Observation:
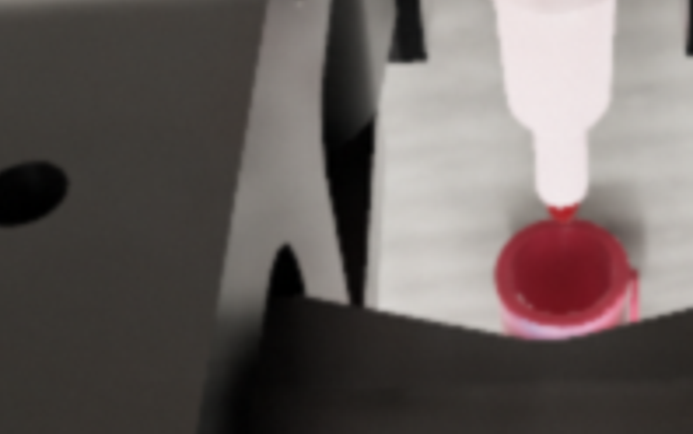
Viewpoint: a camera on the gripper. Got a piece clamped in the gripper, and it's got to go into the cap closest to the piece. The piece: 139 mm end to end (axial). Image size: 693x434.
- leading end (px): (563, 216)
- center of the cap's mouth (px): (562, 269)
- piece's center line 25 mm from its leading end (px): (556, 51)
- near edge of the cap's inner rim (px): (564, 312)
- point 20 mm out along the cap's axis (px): (555, 153)
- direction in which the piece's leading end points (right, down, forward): [0.02, 0.73, 0.69]
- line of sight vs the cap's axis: 36.2 degrees

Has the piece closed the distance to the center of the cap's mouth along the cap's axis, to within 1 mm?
no
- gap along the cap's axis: 11.7 mm
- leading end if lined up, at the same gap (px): (558, 203)
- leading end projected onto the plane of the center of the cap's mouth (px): (566, 281)

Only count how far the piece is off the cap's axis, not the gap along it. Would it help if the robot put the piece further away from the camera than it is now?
Yes

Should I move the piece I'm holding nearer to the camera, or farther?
I should move it farther.

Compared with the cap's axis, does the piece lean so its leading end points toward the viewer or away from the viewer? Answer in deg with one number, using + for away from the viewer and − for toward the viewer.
0.3
